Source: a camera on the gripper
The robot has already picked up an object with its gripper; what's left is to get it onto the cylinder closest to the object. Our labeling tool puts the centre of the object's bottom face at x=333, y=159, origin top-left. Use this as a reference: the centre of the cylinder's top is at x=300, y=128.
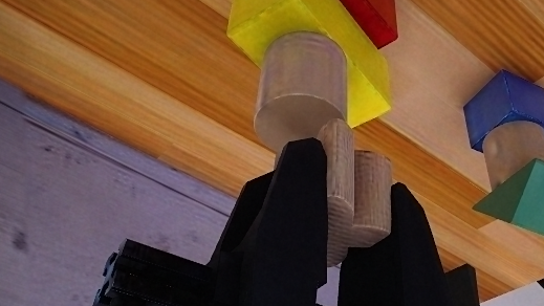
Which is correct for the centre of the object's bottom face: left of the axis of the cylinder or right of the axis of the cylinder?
Right
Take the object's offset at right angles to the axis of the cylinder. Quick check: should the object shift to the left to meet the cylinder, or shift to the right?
It should shift to the left.
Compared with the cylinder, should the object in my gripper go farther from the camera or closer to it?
It should go farther from the camera.
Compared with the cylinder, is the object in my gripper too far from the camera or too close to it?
It's too close to the camera.
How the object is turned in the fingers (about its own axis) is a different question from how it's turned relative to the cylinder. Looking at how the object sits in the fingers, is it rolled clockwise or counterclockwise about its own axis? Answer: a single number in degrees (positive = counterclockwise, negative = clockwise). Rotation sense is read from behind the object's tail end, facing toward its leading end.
-11
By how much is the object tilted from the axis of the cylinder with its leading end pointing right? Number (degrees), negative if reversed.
+1
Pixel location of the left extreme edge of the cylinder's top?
x=252, y=126
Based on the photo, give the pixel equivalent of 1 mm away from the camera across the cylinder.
2.2
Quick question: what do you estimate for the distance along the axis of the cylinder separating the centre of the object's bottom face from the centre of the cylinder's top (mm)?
15.7 mm
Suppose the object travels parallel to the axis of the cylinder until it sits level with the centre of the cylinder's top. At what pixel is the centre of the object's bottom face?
x=333, y=119
